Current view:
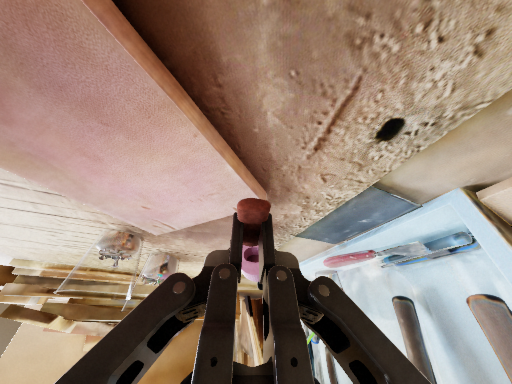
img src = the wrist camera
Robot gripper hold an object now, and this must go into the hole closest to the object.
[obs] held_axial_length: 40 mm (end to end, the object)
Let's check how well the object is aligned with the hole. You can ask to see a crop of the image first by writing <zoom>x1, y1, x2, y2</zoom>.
<zoom>180, 170, 310, 300</zoom>
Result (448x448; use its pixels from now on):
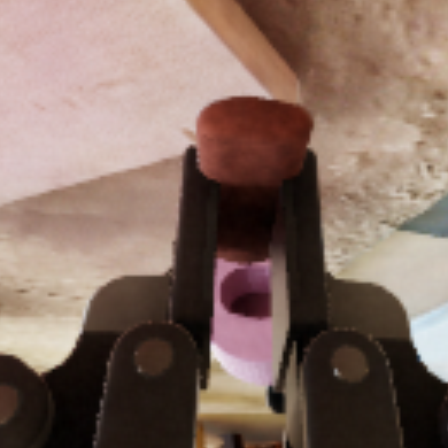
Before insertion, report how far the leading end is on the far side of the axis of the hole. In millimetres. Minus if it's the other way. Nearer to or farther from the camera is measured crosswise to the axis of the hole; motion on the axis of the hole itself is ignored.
-8.1
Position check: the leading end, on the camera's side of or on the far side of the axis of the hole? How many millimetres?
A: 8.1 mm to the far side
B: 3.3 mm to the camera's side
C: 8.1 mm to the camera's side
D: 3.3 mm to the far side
C
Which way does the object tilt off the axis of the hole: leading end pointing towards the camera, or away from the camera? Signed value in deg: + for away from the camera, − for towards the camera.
-6
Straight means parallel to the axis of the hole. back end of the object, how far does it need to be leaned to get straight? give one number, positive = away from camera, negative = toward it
-6°
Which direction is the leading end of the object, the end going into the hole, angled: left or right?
left
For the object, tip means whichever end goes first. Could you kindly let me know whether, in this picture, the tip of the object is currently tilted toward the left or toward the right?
The tip is tilted toward the left.
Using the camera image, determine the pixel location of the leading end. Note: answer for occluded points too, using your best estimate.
[241, 240]
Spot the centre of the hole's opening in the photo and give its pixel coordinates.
[259, 291]
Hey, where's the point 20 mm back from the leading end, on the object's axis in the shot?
[247, 186]
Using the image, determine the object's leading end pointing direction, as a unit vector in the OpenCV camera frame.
[-0.08, 0.70, 0.71]
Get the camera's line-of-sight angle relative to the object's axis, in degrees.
30
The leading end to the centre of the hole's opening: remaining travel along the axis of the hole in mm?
Hard to tell from this far: probably 50 to 70 mm. A closer look would settle it.
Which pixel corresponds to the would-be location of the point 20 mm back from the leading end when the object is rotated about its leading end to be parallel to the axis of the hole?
[232, 199]
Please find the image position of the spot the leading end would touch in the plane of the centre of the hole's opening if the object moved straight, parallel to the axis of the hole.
[259, 320]
